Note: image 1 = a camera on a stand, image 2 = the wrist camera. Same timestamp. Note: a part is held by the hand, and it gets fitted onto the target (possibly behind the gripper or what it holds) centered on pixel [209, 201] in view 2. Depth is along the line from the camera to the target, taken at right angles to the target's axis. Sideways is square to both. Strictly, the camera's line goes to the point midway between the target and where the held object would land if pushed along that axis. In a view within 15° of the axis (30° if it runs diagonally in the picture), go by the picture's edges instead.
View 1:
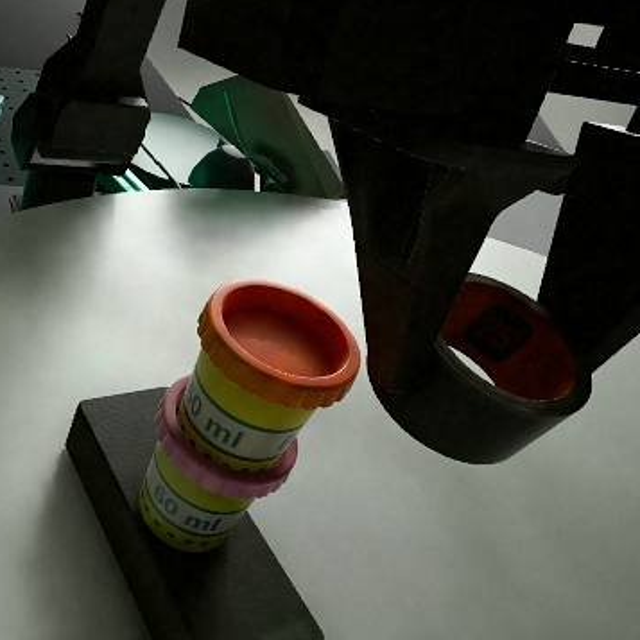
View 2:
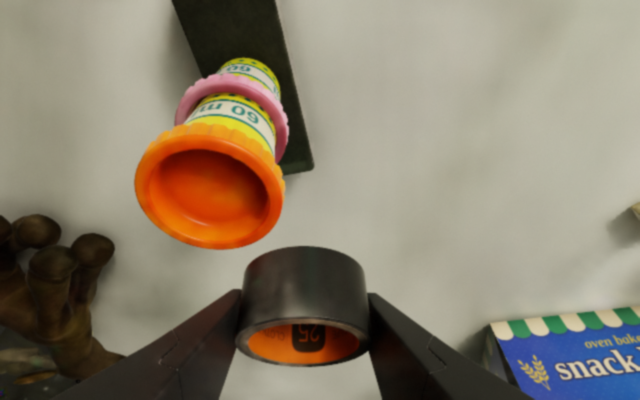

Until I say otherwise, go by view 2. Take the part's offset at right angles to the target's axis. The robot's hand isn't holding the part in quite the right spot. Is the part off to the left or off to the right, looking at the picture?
It's off to the right.

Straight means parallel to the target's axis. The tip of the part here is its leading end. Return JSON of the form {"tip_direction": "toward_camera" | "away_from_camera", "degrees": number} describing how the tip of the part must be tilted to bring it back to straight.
{"tip_direction": "away_from_camera", "degrees": 9}

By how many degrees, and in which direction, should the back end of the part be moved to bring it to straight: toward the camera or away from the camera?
9°, toward the camera

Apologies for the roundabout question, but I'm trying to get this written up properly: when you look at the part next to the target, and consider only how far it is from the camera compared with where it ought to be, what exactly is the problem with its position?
It's too far from the camera

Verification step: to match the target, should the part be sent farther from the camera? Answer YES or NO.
NO
